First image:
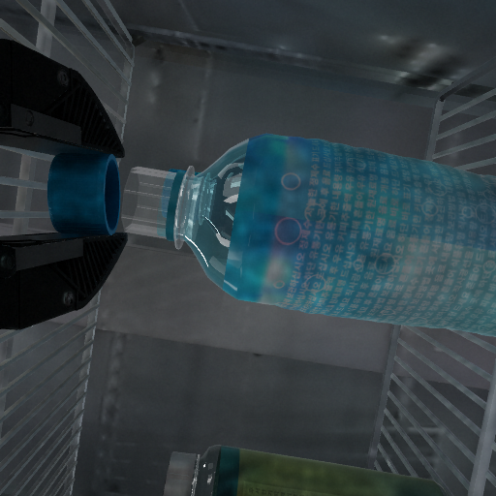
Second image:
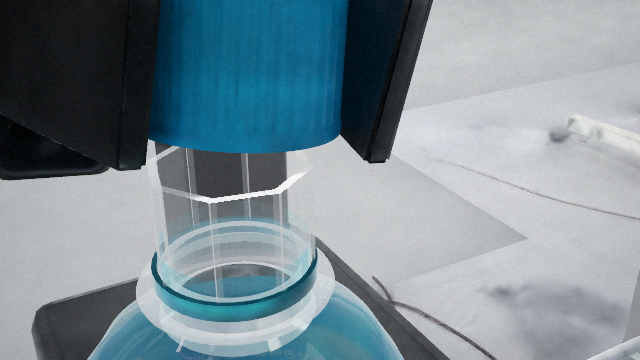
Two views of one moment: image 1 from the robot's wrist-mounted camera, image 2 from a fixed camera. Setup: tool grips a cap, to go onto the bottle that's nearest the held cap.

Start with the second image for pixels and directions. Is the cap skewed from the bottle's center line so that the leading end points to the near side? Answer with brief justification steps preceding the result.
Leading end at (232, 122)
10 mm back along its center line: (235, 52)
If it were straight, that would be at (228, 54)
The difference has a component of 2.4 px to the far side
At about 1.96 px/mm, that's 2.4 / 1.96 = 1.2 mm
Its rear end leans asin(1.2 / 10) = 7° that way, so its leading end points to the near side
Answer: Yes
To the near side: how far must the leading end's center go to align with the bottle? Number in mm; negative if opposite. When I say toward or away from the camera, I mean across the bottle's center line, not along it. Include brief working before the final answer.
The second image: leading end at (232, 122), bottle at (229, 163)
The first image: leading end at (113, 195), bottle at (131, 198)
Let g be the gap along the axis, d the offset away from the second image's camera, and s the offset to the right in the second image
s ≈ 0.9 mm
In the second image it looks 5.9 mm out along the axis: 0.91 g + 0.41 d = 5.9
In the first image it looks -0.3 mm across the axis (down is positive): 0.36 d + 0.93 s = -0.3
Solving: g = 7.9 mm, d = -3.2 mm
Answer: -3.2
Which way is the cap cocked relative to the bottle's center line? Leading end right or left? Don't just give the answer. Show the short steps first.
Leading end at (232, 122)
10 mm back along its center line: (235, 52)
If it were straight, that would be at (228, 54)
The difference has a component of 7.5 px right
At about 7.24 px/mm, that's 7.5 / 7.24 = 1.0 mm
Its rear end leans asin(1.0 / 10) = 6° that way, so its leading end points left
Answer: Left
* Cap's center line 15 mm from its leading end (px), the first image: (73, 194)
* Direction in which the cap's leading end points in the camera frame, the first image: [1.00, 0.02, 0.10]
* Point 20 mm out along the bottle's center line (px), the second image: (220, 34)
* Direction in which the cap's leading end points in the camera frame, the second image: [-0.08, 0.95, 0.31]
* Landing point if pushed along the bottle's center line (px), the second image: (235, 171)
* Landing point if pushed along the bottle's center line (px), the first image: (133, 198)
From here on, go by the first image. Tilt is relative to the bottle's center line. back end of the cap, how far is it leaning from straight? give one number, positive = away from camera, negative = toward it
-4°
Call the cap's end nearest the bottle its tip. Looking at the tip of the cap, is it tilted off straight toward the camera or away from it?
Away
